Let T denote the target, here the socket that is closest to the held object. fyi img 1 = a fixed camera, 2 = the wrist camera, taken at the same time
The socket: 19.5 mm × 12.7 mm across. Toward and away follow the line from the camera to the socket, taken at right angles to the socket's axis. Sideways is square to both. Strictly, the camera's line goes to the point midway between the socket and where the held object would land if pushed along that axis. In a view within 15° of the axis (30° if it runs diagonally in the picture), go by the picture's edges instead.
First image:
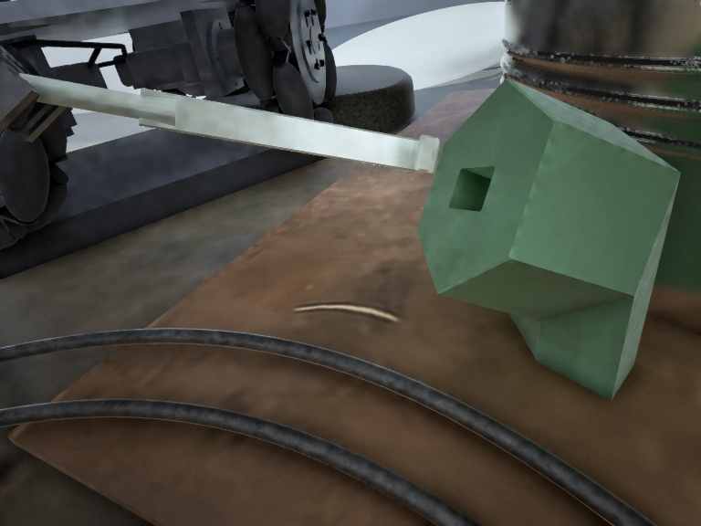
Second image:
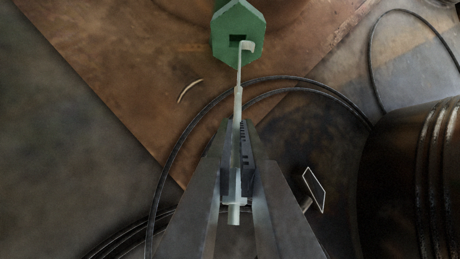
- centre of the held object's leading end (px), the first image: (432, 156)
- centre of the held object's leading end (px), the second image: (246, 44)
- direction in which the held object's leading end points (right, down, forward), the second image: [0.06, -0.85, 0.53]
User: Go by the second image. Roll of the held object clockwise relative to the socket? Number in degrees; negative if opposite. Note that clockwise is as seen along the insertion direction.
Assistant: 3
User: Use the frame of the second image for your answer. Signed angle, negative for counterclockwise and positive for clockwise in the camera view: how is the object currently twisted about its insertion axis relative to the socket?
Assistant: 3°
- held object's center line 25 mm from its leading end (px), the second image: (246, 59)
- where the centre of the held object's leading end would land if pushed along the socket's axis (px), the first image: (490, 177)
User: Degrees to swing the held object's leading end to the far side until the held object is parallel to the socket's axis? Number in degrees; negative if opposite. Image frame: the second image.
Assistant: 9
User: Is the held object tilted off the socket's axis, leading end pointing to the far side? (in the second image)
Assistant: no
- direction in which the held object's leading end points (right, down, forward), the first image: [0.96, 0.10, 0.24]
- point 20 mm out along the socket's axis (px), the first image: (409, 167)
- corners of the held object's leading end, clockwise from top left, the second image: (240, 39), (253, 40), (251, 49), (239, 48)
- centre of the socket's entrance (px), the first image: (470, 188)
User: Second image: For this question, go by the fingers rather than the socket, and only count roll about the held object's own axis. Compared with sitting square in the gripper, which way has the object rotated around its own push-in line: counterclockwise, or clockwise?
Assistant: It has rotated clockwise, by 3 degrees.
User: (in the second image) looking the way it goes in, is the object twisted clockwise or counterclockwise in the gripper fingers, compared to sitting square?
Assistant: clockwise
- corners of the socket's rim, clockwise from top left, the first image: (460, 168), (495, 166), (480, 211), (448, 207)
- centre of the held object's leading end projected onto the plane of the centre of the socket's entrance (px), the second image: (245, 38)
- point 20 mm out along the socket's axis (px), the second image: (237, 48)
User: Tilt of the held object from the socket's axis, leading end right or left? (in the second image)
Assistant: right
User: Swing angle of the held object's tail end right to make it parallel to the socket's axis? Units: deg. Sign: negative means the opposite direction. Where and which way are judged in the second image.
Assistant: 2
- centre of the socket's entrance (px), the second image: (237, 41)
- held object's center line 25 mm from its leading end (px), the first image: (338, 140)
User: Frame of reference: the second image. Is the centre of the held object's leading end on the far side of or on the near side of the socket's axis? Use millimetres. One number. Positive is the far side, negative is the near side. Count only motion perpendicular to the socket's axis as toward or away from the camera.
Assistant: -2.2
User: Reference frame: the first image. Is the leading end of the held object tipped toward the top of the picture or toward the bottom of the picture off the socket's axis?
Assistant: up
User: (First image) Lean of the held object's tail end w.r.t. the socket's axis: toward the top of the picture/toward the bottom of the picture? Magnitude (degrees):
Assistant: 9° down
